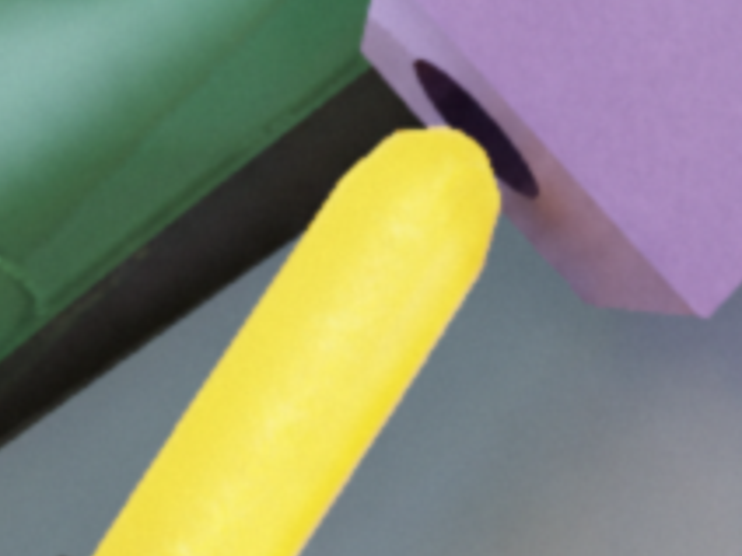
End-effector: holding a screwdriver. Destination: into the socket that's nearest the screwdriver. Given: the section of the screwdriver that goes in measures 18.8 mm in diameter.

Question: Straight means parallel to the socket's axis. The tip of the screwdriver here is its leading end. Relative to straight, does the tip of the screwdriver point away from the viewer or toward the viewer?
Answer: away
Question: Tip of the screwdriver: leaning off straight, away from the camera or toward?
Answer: Away
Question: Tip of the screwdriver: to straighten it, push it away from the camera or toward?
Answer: Toward
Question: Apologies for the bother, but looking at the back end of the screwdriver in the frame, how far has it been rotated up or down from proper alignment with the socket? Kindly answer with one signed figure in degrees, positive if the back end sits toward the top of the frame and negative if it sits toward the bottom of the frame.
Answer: -13°
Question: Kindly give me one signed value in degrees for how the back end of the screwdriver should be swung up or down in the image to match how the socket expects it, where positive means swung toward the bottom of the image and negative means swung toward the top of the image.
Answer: -13°
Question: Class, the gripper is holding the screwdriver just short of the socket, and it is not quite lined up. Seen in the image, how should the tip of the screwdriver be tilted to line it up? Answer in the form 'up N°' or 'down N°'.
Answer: down 13°
